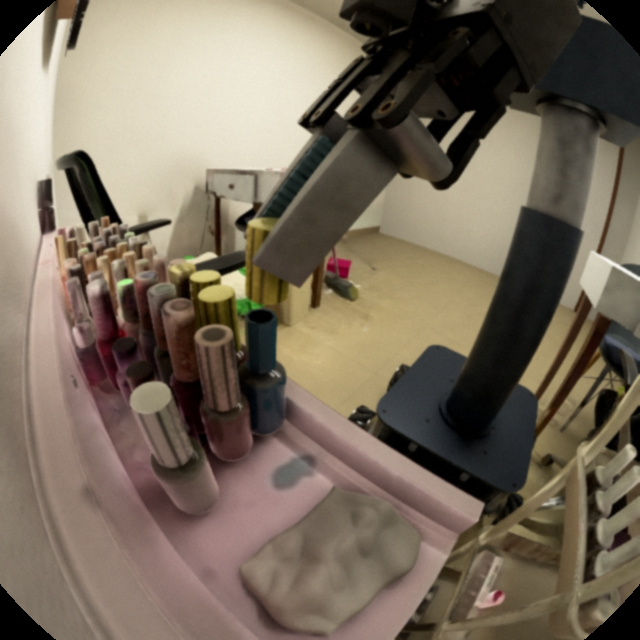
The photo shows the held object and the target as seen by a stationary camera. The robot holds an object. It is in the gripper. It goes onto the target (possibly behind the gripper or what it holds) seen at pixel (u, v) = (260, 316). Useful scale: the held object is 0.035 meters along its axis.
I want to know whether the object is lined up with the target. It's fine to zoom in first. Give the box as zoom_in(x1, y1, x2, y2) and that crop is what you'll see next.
zoom_in(180, 170, 370, 360)
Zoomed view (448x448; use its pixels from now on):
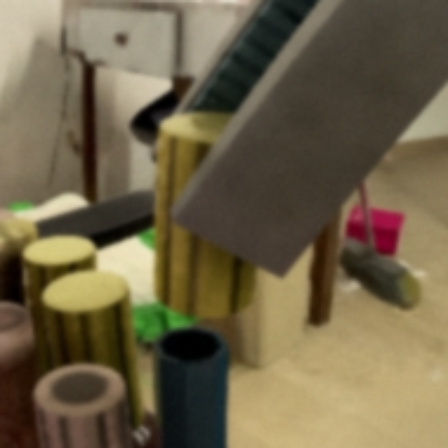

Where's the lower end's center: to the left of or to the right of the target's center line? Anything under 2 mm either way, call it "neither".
Right

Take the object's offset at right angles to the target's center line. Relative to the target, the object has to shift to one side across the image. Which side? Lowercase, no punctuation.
left

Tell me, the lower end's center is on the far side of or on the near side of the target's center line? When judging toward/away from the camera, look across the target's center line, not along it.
Far side

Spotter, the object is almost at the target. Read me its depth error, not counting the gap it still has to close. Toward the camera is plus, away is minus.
-1.9 mm

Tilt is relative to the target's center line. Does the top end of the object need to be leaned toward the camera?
No

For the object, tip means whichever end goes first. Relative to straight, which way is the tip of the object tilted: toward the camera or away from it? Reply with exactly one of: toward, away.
away

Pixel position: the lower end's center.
(205, 291)

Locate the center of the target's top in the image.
(190, 344)

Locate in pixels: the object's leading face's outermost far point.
(205, 267)

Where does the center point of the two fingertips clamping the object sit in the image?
(220, 195)

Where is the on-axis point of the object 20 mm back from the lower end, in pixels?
(210, 201)

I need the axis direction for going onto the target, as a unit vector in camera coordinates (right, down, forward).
[-0.11, 0.85, 0.51]

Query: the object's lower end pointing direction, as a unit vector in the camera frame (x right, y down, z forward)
[-0.14, 0.82, 0.56]

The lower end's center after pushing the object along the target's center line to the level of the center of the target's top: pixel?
(204, 340)

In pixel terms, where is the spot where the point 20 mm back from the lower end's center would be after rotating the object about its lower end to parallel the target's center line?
(208, 198)
